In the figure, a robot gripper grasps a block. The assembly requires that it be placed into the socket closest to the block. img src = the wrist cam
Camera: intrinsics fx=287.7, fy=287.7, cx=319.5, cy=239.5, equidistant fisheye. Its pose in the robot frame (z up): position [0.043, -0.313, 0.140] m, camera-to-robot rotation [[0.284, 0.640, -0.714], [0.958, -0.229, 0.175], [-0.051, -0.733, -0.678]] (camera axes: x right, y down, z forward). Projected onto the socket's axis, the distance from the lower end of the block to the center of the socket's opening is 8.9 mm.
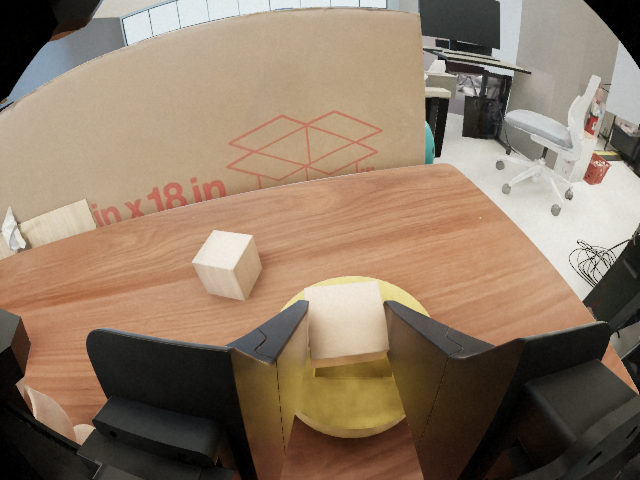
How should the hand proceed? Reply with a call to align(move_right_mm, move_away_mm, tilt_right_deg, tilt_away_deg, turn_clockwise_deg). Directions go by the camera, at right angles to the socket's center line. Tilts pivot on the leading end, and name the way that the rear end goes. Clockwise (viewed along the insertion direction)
align(5.1, -0.2, -4, 11, 9)
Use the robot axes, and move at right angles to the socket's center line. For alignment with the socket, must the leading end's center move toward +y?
Yes
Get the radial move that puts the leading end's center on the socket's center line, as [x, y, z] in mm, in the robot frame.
[2.2, 4.6, 0.0]
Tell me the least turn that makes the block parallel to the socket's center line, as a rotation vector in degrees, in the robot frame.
[0, -11, 0]
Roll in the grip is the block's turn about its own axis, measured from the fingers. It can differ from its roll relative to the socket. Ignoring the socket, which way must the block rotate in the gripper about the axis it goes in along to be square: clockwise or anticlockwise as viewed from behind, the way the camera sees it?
clockwise
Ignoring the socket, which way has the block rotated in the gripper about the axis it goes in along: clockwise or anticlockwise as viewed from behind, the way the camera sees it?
anticlockwise
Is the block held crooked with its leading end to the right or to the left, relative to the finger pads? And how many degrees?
0°
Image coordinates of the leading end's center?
[343, 331]
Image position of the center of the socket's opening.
[354, 342]
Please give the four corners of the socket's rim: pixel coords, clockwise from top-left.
[318, 309], [390, 310], [396, 377], [312, 377]
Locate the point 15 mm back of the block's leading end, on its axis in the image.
[346, 318]
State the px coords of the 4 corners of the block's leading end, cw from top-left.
[305, 303], [371, 296], [384, 359], [311, 368]
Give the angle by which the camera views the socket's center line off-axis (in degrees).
27°
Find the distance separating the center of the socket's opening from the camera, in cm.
12.7 cm
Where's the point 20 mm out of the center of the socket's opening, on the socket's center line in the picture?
[357, 318]
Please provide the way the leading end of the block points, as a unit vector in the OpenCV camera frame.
[-0.01, 0.59, 0.81]
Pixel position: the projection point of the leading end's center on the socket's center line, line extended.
[355, 332]
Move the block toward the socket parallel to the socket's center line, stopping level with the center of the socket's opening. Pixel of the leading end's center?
[343, 341]
